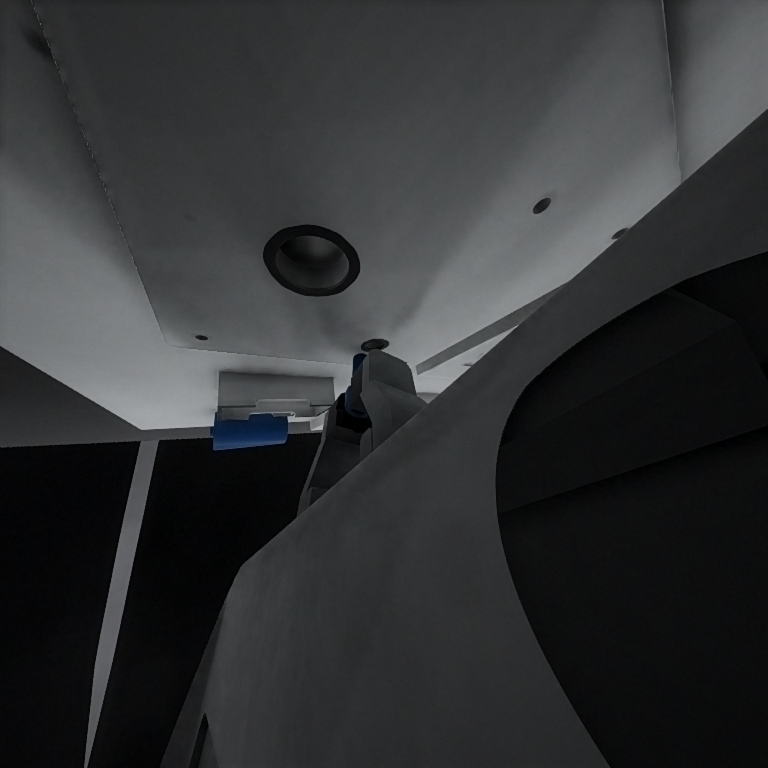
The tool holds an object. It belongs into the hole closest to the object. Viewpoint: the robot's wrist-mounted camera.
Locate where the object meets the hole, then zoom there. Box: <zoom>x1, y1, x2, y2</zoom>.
<zoom>320, 300, 420, 400</zoom>
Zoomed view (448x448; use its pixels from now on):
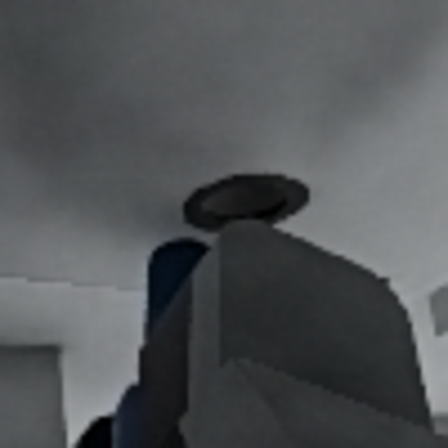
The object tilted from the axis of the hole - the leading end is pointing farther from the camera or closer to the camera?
farther
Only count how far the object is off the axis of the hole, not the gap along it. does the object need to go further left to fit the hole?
no
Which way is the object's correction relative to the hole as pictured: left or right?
Right
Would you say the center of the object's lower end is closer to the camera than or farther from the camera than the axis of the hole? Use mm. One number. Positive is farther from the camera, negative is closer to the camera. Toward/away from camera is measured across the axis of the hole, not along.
+5.1
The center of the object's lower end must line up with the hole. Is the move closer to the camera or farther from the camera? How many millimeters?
5.1 mm closer
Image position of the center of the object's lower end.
[187, 268]
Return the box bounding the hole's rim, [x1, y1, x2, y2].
[201, 183, 288, 223]
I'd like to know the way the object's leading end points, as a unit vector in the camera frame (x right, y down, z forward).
[-0.06, -0.72, 0.69]
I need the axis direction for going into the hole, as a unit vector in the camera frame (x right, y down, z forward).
[-0.15, -0.95, 0.27]
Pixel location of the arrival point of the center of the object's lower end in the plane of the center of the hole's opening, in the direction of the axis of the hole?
[182, 234]
